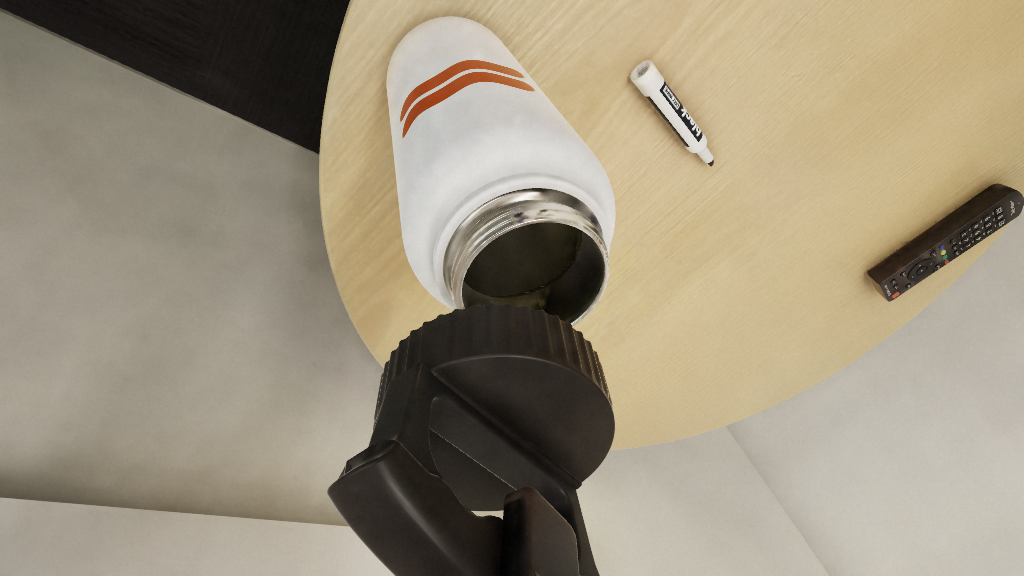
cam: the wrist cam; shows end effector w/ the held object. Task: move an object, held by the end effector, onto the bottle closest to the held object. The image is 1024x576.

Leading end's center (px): (493, 390)
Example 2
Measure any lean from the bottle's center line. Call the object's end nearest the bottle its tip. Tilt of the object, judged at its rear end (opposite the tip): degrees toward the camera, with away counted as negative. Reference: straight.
6°
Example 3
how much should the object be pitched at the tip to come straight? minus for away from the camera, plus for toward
+6°
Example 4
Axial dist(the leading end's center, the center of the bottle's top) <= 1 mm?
No
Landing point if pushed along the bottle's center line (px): (474, 314)
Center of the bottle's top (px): (535, 287)
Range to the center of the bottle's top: 18.4 cm
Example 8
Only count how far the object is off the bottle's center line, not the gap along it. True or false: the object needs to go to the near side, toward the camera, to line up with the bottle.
True
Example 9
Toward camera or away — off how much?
3.4 mm away from the camera.
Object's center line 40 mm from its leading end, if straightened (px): (523, 511)
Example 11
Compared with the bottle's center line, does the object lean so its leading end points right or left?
Right
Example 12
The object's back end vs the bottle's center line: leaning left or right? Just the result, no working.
Left
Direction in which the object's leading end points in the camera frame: [-0.07, -0.57, 0.82]
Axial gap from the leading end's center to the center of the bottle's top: 36.3 mm
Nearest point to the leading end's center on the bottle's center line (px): (565, 358)
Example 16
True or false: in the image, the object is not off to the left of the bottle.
False
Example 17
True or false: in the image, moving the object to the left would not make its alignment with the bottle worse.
False
